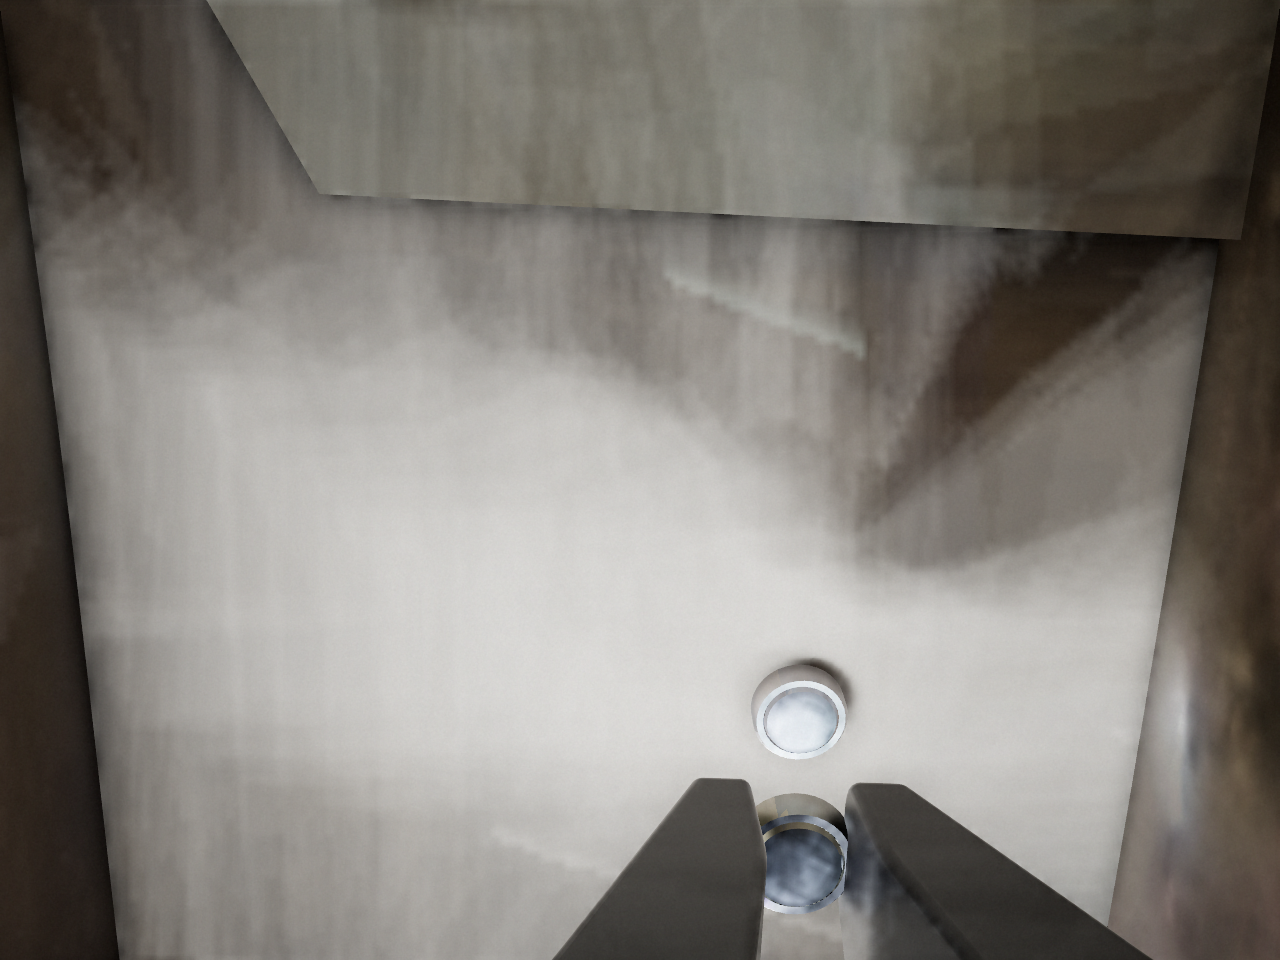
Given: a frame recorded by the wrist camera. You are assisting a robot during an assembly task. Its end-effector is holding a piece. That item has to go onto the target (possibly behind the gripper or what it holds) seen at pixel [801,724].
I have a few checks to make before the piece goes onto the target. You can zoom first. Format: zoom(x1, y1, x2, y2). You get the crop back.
zoom(530, 450, 1040, 960)
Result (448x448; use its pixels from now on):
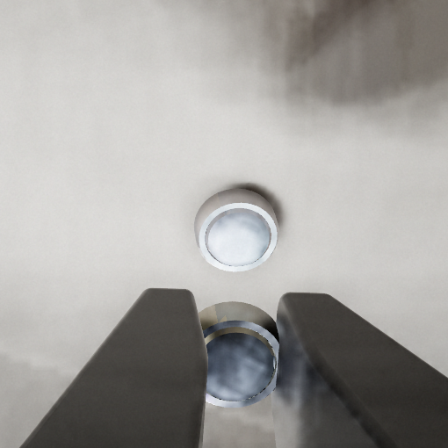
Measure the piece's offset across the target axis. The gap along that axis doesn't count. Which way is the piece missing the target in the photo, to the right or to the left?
It's missing it to the left.
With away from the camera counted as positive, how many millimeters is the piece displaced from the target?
-4.7 mm
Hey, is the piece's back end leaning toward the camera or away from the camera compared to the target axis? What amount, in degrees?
4° toward
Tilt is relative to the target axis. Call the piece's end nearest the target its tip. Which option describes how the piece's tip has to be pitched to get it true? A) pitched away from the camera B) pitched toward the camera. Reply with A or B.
B
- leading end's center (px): (230, 345)
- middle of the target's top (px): (238, 240)
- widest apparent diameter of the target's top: 82 px
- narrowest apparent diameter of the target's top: 72 px
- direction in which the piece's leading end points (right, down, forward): [0.00, -0.28, 0.96]
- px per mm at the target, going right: 9.6
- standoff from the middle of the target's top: 24.5 mm
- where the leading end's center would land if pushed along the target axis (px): (202, 207)
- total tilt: 4°
